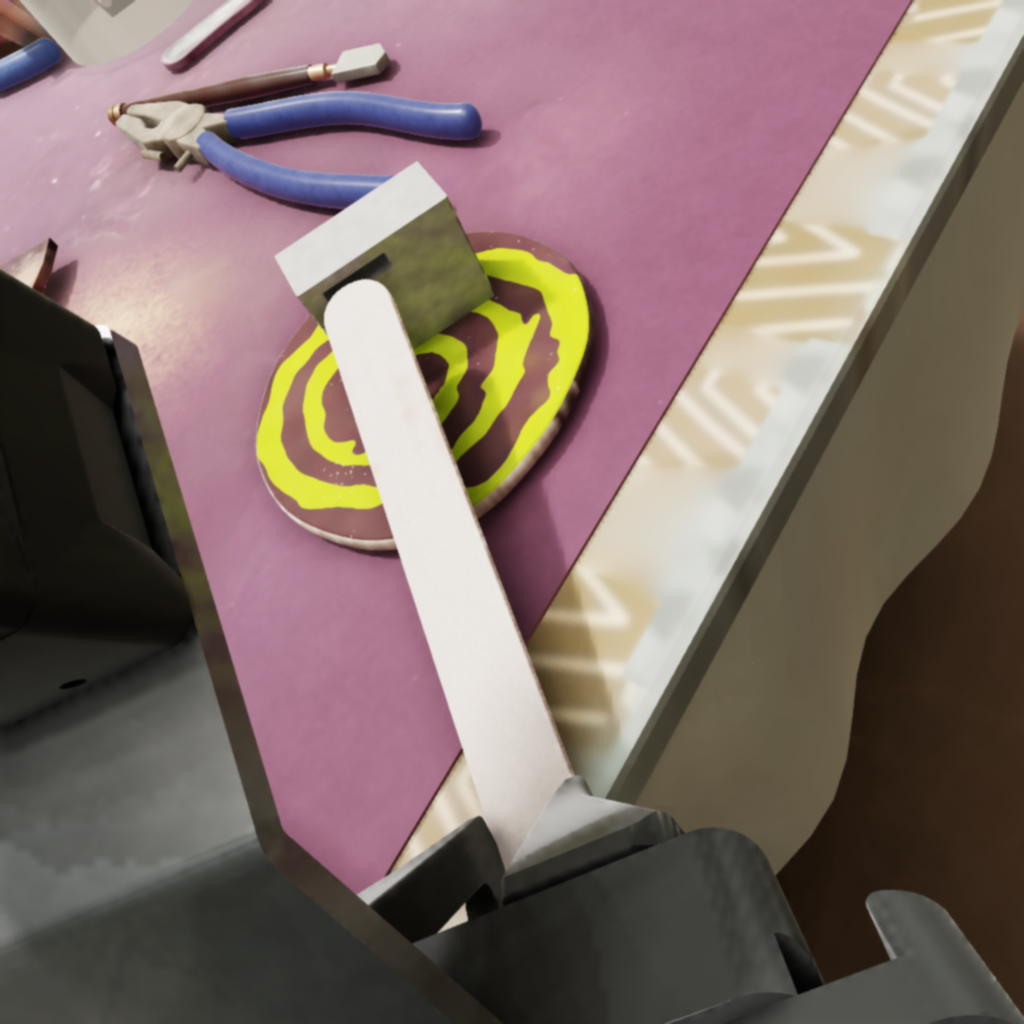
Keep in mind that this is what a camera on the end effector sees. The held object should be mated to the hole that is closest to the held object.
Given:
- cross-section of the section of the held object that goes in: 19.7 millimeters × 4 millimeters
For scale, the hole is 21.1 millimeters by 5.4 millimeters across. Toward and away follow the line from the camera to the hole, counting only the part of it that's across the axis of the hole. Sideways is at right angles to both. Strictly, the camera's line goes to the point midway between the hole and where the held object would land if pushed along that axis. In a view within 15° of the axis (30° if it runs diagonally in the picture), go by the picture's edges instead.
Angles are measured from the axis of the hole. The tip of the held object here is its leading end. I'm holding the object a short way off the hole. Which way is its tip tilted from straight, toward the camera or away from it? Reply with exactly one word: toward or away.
toward
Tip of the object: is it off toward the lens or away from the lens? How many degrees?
Toward the lens, 11°
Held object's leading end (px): (350, 288)
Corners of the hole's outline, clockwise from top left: (320, 294), (385, 251), (393, 266), (330, 307)
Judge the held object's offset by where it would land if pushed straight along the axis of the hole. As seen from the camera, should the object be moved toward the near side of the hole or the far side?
far
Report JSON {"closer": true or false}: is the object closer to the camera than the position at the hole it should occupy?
{"closer": true}
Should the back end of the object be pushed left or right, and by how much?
Right, 10°
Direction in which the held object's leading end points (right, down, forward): [-0.34, -0.84, 0.42]
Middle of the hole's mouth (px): (357, 280)
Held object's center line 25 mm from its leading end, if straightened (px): (383, 339)
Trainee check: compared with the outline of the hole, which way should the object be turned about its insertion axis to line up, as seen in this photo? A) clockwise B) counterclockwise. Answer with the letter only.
A
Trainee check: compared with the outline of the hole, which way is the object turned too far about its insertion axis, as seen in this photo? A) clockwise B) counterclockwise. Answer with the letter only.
B
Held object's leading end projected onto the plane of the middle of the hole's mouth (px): (345, 280)
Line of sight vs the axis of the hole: 36°
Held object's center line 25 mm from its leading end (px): (375, 358)
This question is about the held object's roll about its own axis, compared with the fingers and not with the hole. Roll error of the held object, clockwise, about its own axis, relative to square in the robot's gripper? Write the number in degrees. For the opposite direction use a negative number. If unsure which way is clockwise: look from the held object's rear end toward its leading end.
-1
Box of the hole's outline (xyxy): [320, 251, 393, 307]
